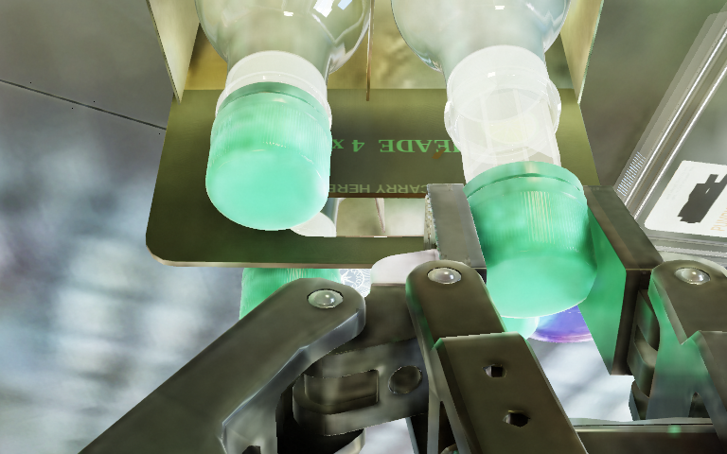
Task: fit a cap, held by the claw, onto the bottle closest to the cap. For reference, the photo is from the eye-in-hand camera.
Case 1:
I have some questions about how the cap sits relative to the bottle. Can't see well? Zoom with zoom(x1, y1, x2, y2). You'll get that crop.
zoom(410, 90, 690, 370)
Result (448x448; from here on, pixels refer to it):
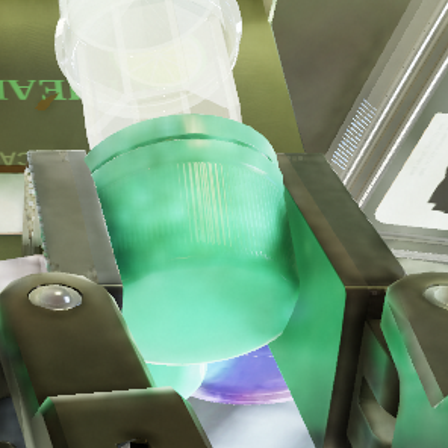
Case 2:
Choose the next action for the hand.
Swing the cap's tail end 2 degrees right and 5 degrees closer to the camera, pivoting on its leading end. Then push it straight on.
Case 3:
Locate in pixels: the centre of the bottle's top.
[166, 140]
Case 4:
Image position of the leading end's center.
[175, 176]
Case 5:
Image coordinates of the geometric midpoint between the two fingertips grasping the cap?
[166, 219]
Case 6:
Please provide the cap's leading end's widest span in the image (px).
203 px
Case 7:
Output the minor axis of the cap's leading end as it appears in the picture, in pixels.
119 px
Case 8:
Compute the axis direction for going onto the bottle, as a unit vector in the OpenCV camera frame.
[-0.01, -0.76, 0.65]
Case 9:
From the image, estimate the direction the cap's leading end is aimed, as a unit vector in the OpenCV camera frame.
[0.00, -0.82, 0.58]
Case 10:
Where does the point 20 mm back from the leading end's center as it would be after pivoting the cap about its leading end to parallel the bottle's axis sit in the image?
[198, 303]
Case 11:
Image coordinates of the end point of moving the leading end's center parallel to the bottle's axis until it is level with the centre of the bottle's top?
[167, 137]
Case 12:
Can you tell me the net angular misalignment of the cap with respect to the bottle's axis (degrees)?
5 degrees
